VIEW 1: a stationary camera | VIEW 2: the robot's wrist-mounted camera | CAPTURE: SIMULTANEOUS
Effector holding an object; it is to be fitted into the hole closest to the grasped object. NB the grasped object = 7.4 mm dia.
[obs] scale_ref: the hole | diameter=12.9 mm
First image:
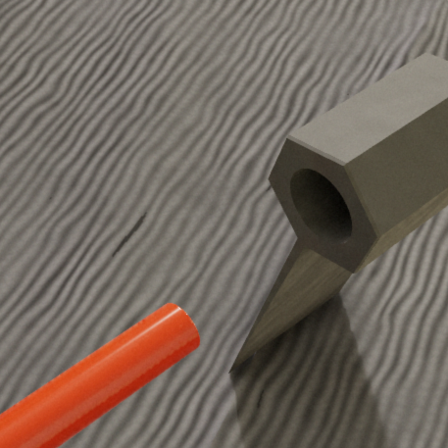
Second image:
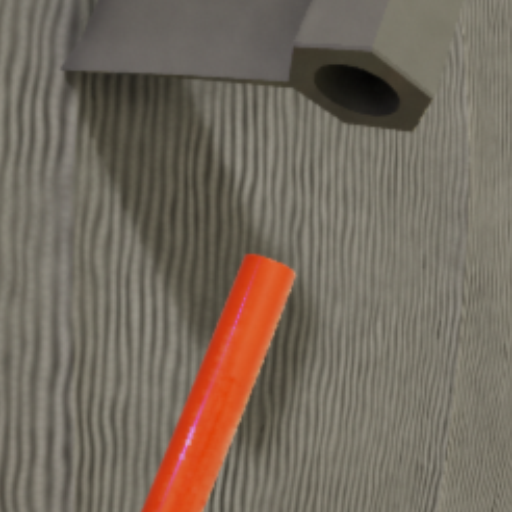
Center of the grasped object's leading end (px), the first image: x=182, y=325
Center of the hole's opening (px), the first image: x=320, y=206
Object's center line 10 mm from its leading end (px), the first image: x=123, y=366
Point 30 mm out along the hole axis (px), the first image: x=159, y=314
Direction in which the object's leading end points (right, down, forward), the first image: [0.64, -0.47, 0.61]
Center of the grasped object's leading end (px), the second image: x=270, y=265
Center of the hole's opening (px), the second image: x=356, y=91
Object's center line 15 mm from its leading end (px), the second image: x=229, y=370
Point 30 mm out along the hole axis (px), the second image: x=280, y=288
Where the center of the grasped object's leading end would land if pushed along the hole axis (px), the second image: x=336, y=96
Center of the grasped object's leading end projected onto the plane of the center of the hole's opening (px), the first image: x=321, y=229
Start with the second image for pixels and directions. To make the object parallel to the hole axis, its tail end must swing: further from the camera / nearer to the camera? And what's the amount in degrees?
0°
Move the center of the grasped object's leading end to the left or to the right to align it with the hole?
Right
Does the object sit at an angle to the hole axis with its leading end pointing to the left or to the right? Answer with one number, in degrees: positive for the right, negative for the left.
-1
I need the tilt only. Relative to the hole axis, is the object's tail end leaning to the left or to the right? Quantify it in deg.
1° right
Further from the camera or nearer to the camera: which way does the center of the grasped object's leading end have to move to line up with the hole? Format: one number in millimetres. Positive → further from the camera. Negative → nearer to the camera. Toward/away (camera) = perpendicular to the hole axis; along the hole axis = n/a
-3.7
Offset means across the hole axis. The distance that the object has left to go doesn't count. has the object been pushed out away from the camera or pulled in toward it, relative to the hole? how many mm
pushed out away from the camera, 3.7 mm
